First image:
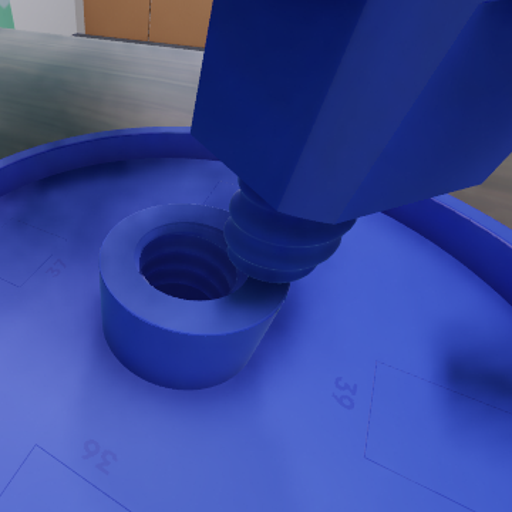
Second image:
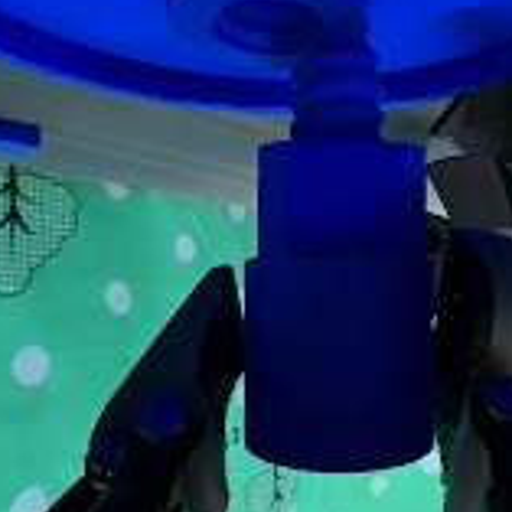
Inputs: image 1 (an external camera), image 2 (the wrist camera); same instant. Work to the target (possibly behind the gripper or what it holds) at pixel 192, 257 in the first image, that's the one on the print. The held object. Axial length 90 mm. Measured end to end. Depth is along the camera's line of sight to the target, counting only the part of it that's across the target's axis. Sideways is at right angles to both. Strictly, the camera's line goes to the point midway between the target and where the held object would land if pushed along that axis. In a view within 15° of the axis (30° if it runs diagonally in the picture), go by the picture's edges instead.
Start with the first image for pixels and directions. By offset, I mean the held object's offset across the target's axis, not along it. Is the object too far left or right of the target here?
right

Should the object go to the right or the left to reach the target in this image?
The left
